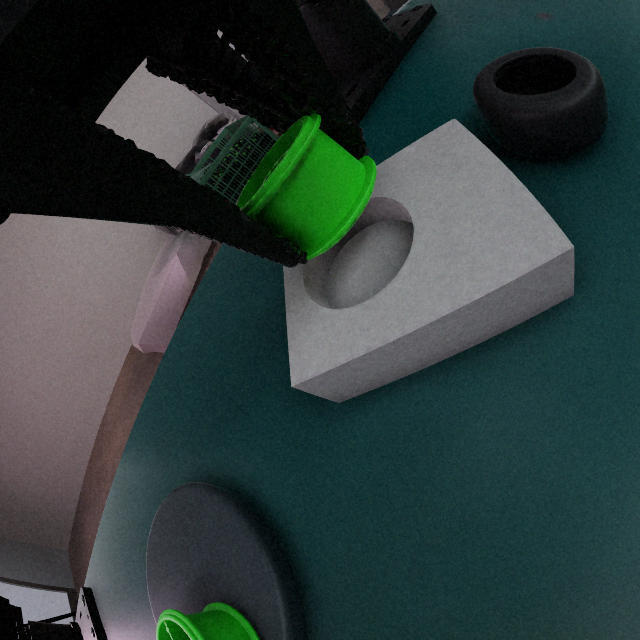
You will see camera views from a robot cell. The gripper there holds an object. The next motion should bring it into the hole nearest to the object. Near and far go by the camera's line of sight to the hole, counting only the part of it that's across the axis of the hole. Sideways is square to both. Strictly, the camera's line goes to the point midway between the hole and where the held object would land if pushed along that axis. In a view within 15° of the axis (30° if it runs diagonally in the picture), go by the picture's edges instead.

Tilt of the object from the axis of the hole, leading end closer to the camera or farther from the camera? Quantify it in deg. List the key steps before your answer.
Leading end at (333, 209)
20 mm back along its center line: (273, 167)
If it were straight, that would be at (282, 162)
The difference has a component of 5.1 px farther from the camera
At about 1.38 px/mm, that's 5.1 / 1.38 = 3.7 mm
Its tail end leans asin(3.7 / 20) = 11° that way, so its leading end points closer to the camera
Answer: 11 deg closer
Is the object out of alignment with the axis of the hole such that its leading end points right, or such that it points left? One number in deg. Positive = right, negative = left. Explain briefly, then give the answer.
Leading end at (333, 209)
20 mm back along its center line: (273, 167)
If it were straight, that would be at (282, 162)
The difference has a component of 9.4 px left
At about 4.08 px/mm, that's 9.4 / 4.08 = 2.3 mm
Its tail end leans asin(2.3 / 20) = 7° that way, so its leading end points right
Answer: +7
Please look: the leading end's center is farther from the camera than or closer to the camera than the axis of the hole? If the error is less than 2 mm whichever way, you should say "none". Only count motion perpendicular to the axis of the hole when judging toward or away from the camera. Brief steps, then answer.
Leading end at (333, 209), hole at (353, 248)
Gap along the axis ≈ 12.3 mm
Pushed straight in, it lands at (359, 234)
Its miss has a component of 5.5 px farther from the camera
Scale that way ≈ 2.18 px/mm
Offset = 5.5 / 2.18 = 2.5 mm
Answer: farther
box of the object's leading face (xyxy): [294, 161, 380, 264]
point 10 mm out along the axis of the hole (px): (332, 228)
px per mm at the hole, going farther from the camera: 2.2
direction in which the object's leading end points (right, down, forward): [0.76, 0.41, 0.51]
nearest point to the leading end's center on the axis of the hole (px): (327, 224)
